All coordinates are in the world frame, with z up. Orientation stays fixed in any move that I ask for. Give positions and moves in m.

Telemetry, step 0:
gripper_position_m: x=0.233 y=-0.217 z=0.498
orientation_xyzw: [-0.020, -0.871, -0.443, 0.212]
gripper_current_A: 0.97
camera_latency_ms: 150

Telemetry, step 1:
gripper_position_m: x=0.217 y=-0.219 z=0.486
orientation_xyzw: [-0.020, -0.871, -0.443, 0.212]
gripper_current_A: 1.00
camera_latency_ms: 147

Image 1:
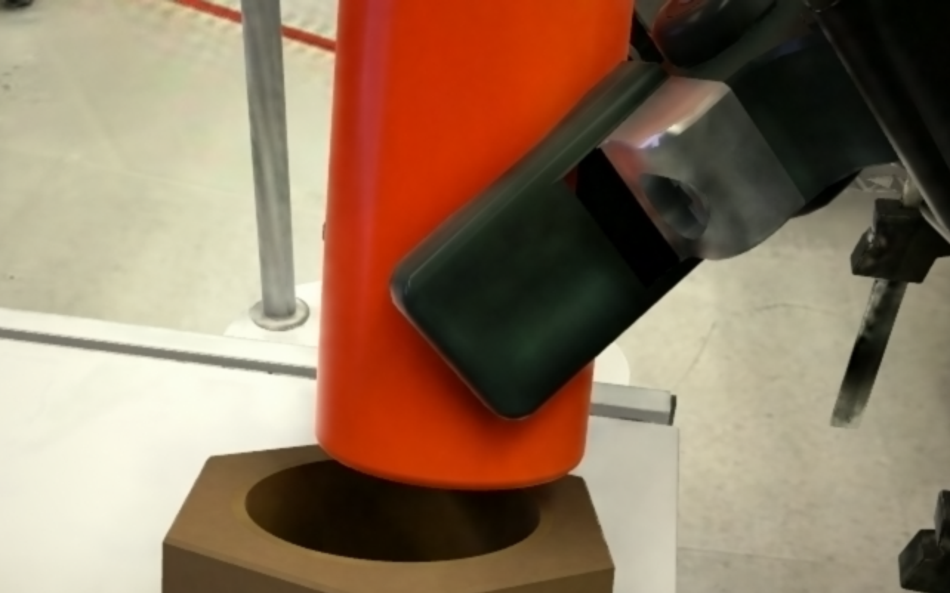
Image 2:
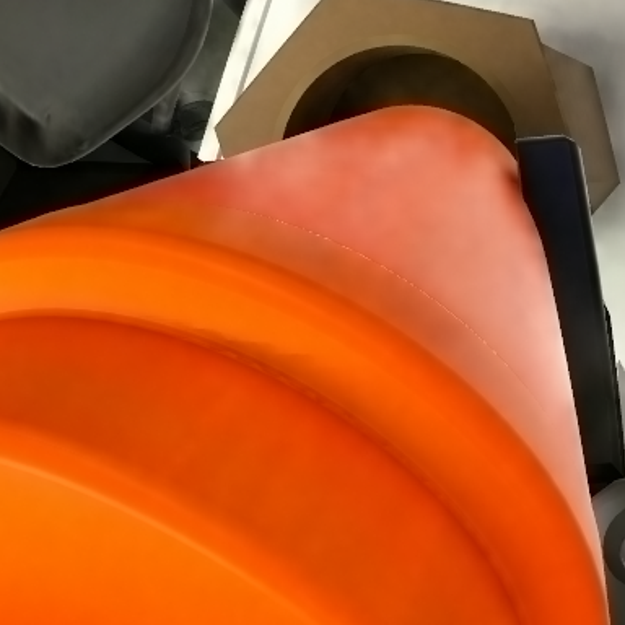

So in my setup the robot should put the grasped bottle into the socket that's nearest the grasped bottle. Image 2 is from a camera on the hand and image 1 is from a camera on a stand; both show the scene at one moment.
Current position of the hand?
x=0.217 y=-0.219 z=0.486

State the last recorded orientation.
[-0.020, -0.871, -0.443, 0.212]

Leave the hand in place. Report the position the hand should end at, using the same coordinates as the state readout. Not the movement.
x=0.217 y=-0.219 z=0.486

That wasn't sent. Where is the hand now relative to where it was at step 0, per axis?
x=-0.016 y=-0.002 z=-0.012
